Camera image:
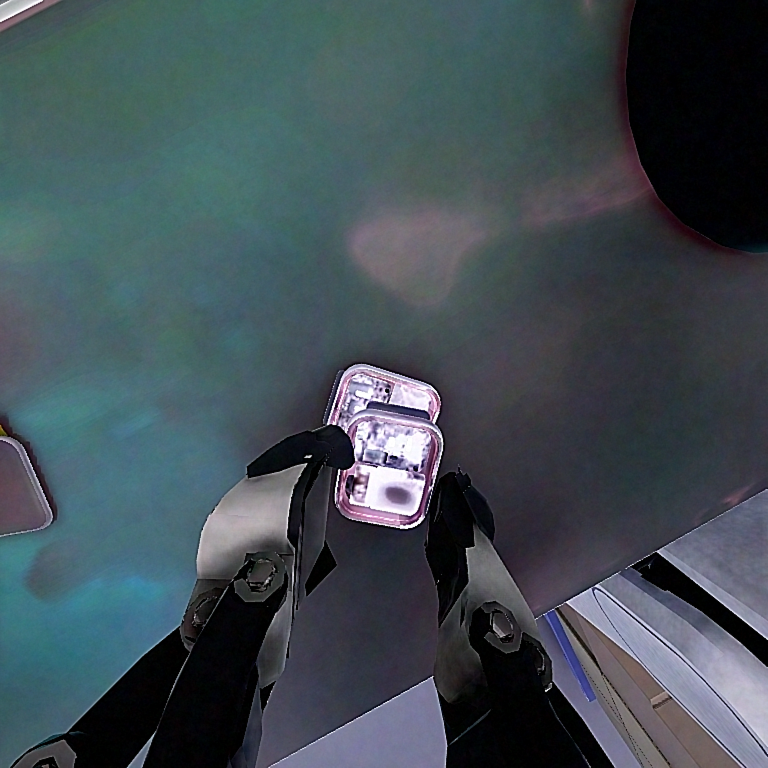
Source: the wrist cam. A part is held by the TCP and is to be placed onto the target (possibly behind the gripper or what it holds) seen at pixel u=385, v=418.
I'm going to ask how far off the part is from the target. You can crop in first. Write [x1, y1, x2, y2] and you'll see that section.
[200, 280, 510, 590]
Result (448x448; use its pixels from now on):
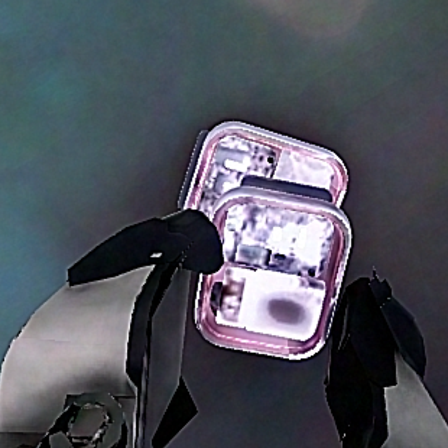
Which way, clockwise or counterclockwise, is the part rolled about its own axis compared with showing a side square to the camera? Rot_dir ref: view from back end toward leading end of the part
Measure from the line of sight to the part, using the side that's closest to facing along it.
clockwise
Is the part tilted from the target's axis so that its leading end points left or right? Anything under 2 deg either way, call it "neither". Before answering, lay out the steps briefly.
Leading end at [271, 259]
10 mm back along its center line: [271, 276]
If it were straight, that would be at [276, 276]
The difference has a component of 5.0 px left
At about 3.7 px/mm, that's 5.0 / 3.7 = 1.4 mm
Its back end leans asin(1.4 / 10) = 8° that way, so its leading end points right
So: right
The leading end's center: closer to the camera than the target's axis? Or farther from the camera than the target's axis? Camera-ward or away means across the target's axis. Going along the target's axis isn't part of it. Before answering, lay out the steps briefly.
Leading end at [271, 259], target at [267, 200]
Gap along the axis ≈ 4.0 mm
Pushed straight on, it lands at [269, 253]
Its miss has a component of 50.3 px farther from the camera
Scale that way ≈ 3.09 px/mm
Offset = 50.3 / 3.09 = 16.3 mm
So: farther
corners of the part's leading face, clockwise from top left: [229, 169], [345, 190], [309, 341], [202, 322]
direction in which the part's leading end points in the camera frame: [0.02, -0.21, 0.98]
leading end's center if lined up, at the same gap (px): [269, 205]
